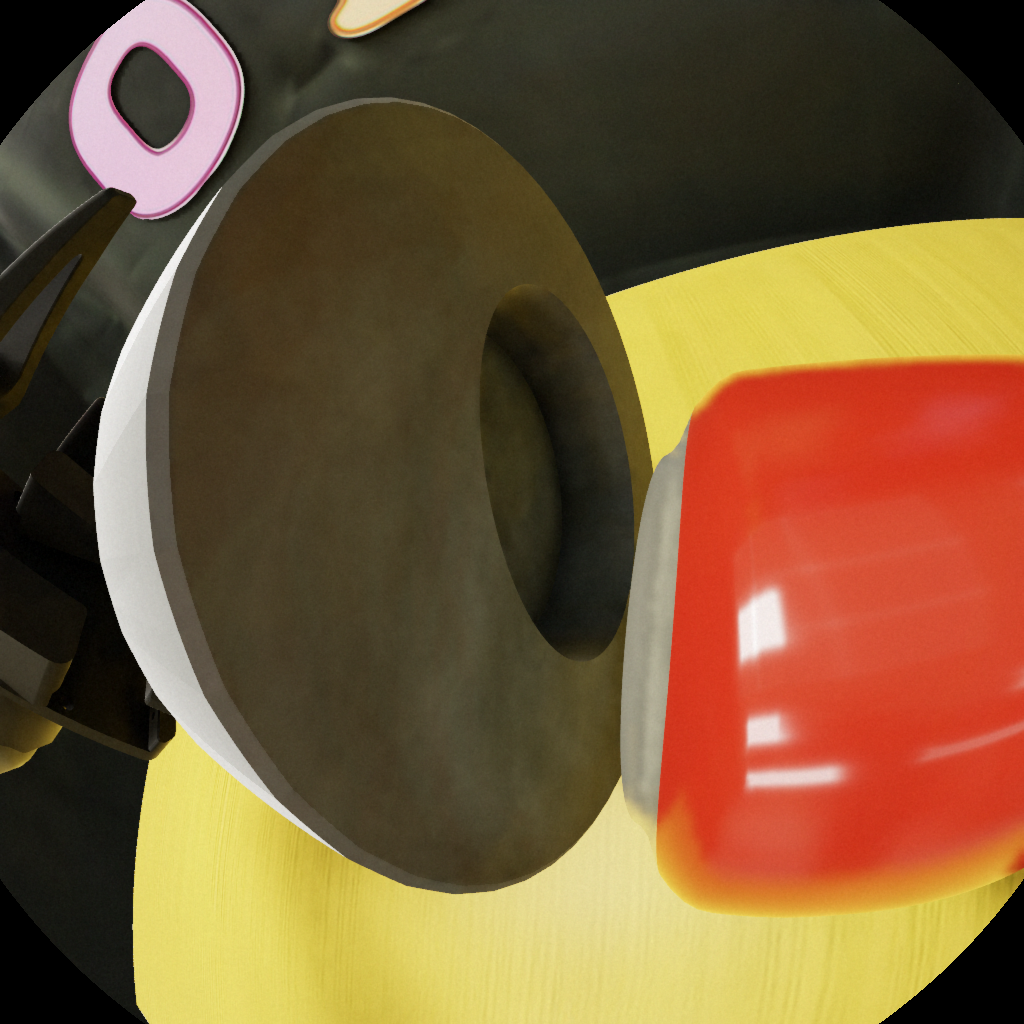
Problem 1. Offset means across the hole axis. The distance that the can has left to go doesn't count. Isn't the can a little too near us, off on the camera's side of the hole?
Yes
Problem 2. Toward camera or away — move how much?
18 mm away from the camera.
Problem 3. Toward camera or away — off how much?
18 mm toward the camera.
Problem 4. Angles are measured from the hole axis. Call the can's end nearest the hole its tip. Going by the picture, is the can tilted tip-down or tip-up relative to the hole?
tip-up
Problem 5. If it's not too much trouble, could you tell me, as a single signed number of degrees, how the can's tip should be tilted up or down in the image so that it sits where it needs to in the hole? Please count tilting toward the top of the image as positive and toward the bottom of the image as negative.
-4°
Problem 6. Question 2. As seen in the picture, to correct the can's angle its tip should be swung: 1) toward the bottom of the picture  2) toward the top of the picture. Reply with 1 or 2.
1
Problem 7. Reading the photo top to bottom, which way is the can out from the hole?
Toward the bottom
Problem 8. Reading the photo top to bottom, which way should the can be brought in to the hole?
Toward the top
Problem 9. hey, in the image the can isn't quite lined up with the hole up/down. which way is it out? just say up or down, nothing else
down
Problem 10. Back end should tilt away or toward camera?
away
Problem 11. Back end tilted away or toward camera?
toward
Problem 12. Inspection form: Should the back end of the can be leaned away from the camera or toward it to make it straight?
The back end should be leaned 2° away from the camera.
